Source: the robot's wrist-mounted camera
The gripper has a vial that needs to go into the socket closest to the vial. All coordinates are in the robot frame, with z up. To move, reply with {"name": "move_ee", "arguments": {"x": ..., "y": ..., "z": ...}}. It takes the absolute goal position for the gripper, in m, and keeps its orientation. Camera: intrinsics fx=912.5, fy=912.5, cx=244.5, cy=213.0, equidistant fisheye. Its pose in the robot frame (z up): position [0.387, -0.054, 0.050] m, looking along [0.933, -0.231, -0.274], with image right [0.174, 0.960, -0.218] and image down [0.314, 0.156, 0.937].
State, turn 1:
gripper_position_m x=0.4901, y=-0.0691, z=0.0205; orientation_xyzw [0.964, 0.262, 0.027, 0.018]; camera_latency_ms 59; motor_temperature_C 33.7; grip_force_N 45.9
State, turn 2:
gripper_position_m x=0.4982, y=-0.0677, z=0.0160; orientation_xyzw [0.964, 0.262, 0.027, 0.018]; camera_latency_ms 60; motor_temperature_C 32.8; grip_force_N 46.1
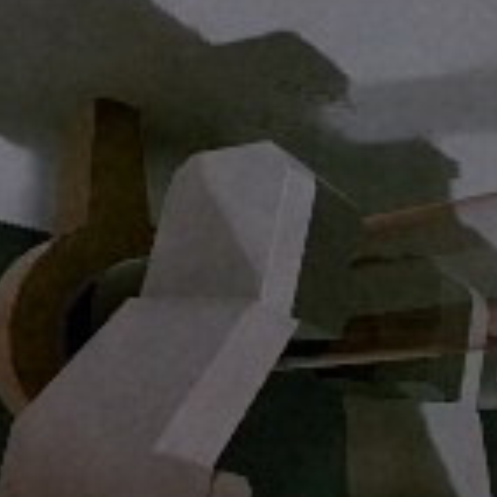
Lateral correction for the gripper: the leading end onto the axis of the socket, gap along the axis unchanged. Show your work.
Now at x=0.4982, y=-0.0677, z=0.0160
Move by x=0.0007, y=0.0009, z=0.0020
x: 0.4982 + 0.0007 = 0.4989
y: -0.0677 + 0.0009 = -0.0668
z: 0.0160 + 0.0020 = 0.0180
So: {"name": "move_ee", "arguments": {"x": 0.4989, "y": -0.0668, "z": 0.0180}}
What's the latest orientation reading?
[0.964, 0.262, 0.027, 0.018]
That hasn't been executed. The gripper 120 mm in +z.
{"name": "move_ee", "arguments": {"x": 0.4982, "y": -0.0677, "z": 0.1360}}
